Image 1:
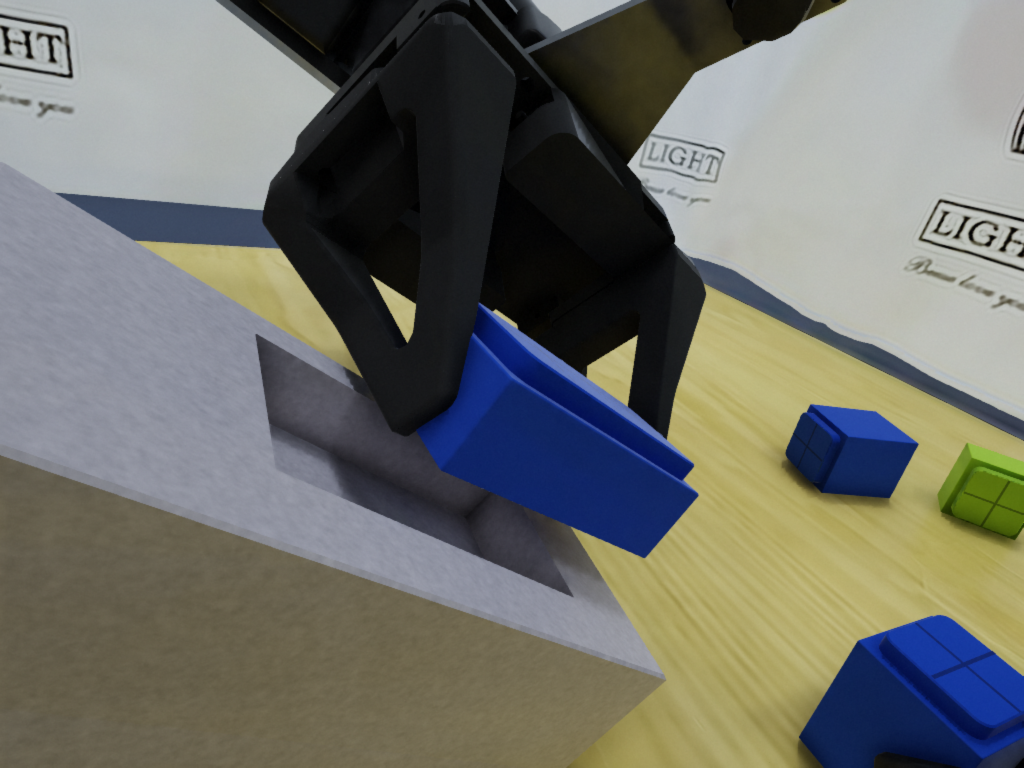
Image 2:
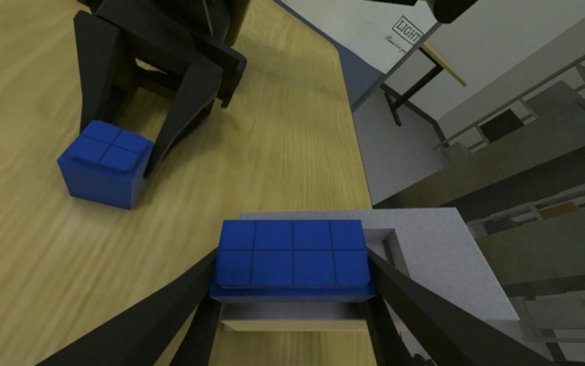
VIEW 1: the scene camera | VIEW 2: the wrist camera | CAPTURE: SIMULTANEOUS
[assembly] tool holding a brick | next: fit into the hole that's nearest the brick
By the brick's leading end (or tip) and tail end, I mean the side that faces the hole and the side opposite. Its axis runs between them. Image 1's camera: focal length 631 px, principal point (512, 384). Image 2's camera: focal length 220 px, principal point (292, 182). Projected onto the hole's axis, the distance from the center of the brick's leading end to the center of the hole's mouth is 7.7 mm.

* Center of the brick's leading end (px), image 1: (522, 474)
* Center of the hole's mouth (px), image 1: (426, 474)
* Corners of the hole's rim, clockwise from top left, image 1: (255, 332), (505, 477), (574, 598), (275, 469)
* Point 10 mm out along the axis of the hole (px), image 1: (462, 437)
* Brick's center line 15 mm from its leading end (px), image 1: (565, 420)
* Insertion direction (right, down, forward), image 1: [-0.69, 0.71, 0.16]
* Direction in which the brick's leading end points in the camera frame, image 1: [-0.61, 0.78, 0.13]
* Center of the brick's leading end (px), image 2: (292, 266)
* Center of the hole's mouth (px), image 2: (338, 260)
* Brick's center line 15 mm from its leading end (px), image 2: (292, 256)
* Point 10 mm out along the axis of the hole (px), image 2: (340, 252)
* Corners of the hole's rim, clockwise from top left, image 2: (275, 230), (394, 228), (417, 298), (271, 299)
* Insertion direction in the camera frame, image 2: [0.05, 0.65, 0.76]
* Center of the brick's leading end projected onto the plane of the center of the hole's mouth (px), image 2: (292, 271)
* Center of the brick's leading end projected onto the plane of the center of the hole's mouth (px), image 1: (498, 499)
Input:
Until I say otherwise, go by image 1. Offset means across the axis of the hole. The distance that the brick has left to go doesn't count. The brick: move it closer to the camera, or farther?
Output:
Closer
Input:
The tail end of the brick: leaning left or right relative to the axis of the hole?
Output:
Left
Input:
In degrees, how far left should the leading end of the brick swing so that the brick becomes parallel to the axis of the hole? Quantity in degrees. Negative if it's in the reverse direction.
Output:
6
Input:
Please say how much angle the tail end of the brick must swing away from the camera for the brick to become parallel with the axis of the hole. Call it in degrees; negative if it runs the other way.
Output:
-1
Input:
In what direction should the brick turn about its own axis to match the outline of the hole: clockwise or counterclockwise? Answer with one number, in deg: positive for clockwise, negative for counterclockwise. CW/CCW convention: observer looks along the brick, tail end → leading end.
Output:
1
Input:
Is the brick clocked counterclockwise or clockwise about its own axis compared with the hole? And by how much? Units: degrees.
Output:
1 degree counterclockwise
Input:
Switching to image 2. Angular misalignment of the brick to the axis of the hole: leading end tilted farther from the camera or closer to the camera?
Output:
Farther
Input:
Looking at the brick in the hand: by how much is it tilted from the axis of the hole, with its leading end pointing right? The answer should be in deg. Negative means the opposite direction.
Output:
-4
